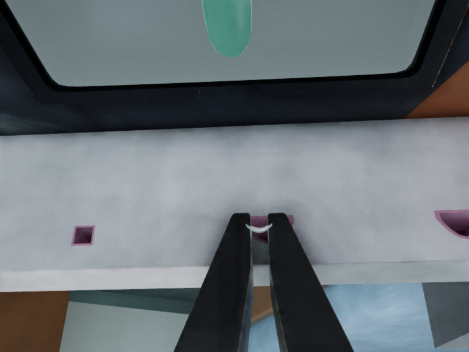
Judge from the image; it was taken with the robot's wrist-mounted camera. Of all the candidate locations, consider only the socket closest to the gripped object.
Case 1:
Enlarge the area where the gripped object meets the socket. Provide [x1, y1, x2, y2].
[180, 130, 330, 280]
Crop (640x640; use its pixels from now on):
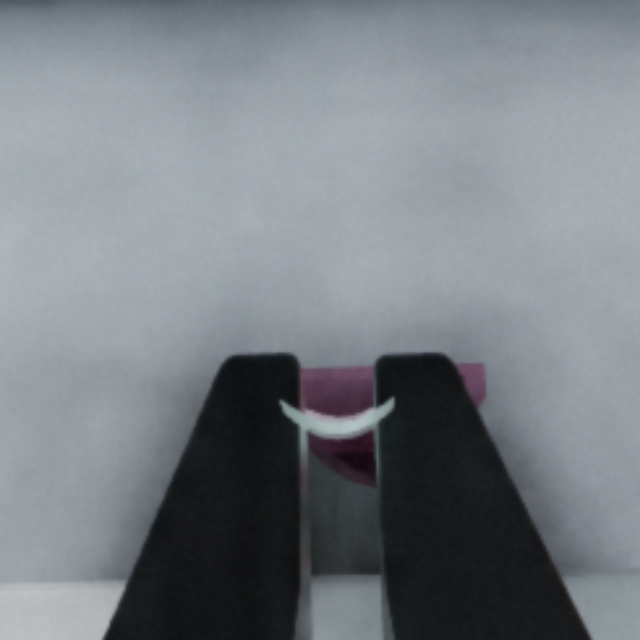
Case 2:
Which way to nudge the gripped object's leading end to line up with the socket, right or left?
right
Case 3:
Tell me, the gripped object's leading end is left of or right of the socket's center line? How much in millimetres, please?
left, 2.3 mm
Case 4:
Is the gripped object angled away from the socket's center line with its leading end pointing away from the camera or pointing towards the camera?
away
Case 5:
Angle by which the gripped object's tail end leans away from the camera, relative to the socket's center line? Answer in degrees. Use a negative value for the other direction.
-25
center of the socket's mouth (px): (380, 426)
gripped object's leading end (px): (341, 418)
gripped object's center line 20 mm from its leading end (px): (337, 422)
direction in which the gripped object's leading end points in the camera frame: [0.06, 0.10, 0.99]
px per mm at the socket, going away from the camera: 15.5
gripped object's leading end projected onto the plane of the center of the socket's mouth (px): (341, 426)
